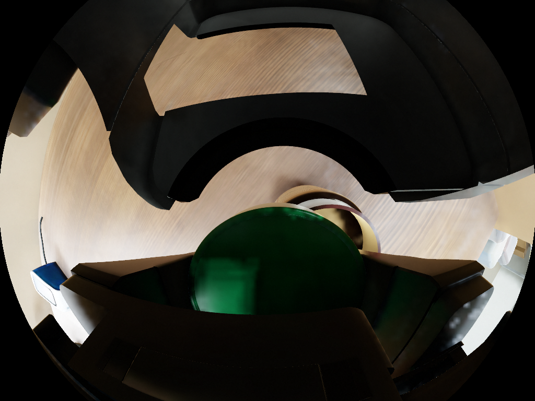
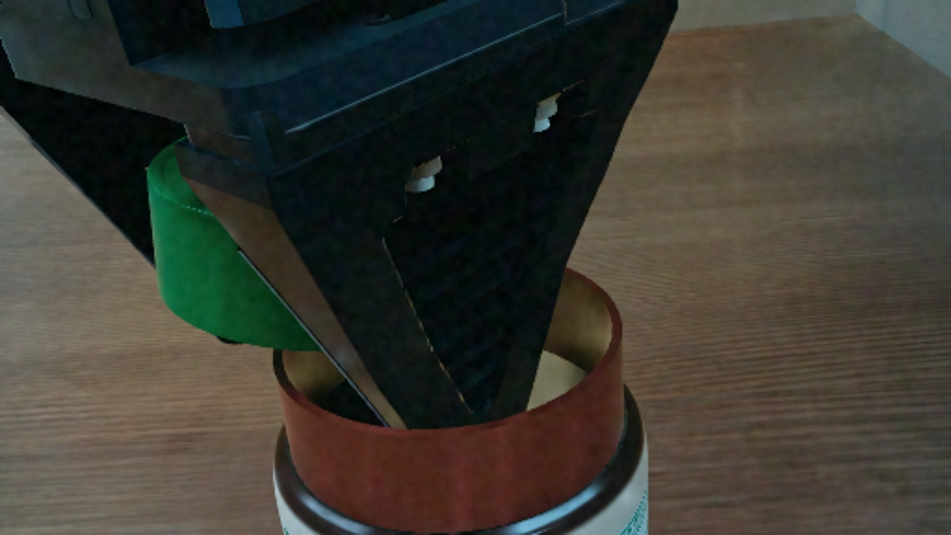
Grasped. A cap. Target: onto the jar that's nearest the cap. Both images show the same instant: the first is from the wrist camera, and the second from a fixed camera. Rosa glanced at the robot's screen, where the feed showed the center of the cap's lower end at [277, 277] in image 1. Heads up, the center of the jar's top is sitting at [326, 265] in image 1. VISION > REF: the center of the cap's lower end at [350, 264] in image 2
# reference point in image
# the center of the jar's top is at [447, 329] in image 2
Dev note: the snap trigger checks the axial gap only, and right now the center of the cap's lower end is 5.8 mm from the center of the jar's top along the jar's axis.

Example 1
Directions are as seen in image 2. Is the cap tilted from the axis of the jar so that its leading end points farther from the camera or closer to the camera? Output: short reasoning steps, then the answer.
Leading end at [350, 264]
10 mm back along its center line: [348, 212]
If it were straight, that would be at [342, 214]
The difference has a component of 1.2 px farther from the camera
At about 2.26 px/mm, that's 1.2 / 2.26 = 0.5 mm
Its back end leans asin(0.5 / 10) = 3° that way, so its leading end points closer to the camera
So: closer
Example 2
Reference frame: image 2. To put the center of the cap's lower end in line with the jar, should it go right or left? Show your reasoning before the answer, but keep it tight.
Leading end at [350, 264], jar at [447, 329]
Gap along the axis ≈ 5.8 mm
Pushed straight on, it lands at [354, 292]
Its miss has a component of 86.4 px left
Scale that way ≈ 5.67 px/mm
Offset = 86.4 / 5.67 = 15.2 mm
So: right
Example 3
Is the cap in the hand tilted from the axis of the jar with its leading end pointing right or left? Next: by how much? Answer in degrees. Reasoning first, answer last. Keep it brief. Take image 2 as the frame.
Leading end at [350, 264]
10 mm back along its center line: [348, 212]
If it were straight, that would be at [342, 214]
The difference has a component of 5.7 px right
At about 5.67 px/mm, that's 5.7 / 5.67 = 1.0 mm
Its back end leans asin(1.0 / 10) = 6° that way, so its leading end points left
So: 6° left
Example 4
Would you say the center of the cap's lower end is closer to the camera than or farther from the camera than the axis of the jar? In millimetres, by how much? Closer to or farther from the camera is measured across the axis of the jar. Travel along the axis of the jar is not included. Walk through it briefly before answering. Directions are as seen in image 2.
Image 2: leading end at [350, 264], jar at [447, 329]
Image 1: leading end at [277, 277], jar at [326, 265]
Let g be the gap along the axis, d the offset away from image 2's camera, and s the offset to the right in image 2
s ≈ -15.2 mm
In image 2 it looks 13.7 mm out along the axis: 0.86 g + 0.51 d + 0.03 s = 13.7
In image 1 it looks -4.0 mm out along the axis: 0.53 g - 0.75 d - 0.41 s = -4.0
Solving: g = 5.9 mm, d = 17.8 mm
So: 17.8 mm farther
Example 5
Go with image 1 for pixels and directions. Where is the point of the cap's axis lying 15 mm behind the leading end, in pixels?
[277, 294]
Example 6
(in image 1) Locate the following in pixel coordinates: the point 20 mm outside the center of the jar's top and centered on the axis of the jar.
[337, 288]
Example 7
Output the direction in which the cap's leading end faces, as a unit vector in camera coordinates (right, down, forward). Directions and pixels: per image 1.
[0.06, -0.03, 1.00]
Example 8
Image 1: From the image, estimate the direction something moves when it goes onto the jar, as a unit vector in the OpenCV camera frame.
[0.07, -0.15, 0.99]
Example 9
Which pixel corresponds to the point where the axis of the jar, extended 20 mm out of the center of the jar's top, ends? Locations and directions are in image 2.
[435, 223]
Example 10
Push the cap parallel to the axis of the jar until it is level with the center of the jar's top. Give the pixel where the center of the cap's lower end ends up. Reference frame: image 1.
[277, 270]
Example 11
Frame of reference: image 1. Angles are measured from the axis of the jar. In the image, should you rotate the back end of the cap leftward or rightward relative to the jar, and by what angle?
Leftward, 2°
